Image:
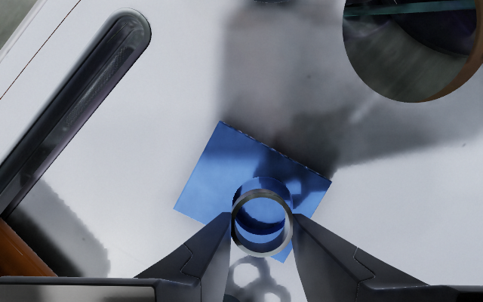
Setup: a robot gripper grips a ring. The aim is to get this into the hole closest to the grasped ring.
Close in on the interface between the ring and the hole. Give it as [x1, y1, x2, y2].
[180, 120, 330, 270]
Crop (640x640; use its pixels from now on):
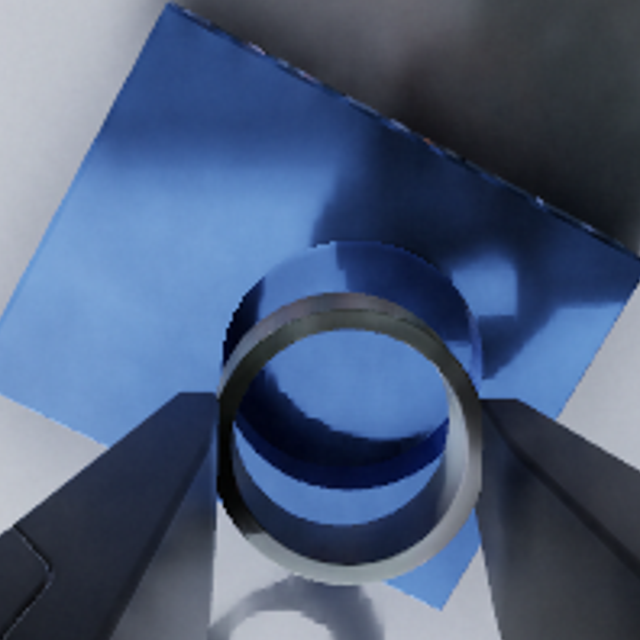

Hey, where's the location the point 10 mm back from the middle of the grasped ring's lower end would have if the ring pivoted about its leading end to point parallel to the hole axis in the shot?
(351, 459)

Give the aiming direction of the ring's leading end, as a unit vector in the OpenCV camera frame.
[0.00, -0.01, 1.00]

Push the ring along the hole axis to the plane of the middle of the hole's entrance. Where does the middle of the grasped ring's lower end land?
(329, 372)

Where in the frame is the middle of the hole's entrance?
(352, 367)

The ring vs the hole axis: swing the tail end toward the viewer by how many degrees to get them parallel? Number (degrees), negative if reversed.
-8

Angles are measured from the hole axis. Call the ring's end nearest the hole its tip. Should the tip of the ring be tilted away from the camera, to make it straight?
No

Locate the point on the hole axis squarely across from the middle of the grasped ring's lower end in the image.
(366, 412)

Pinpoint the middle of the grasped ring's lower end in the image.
(341, 417)

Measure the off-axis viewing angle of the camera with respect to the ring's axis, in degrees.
16°
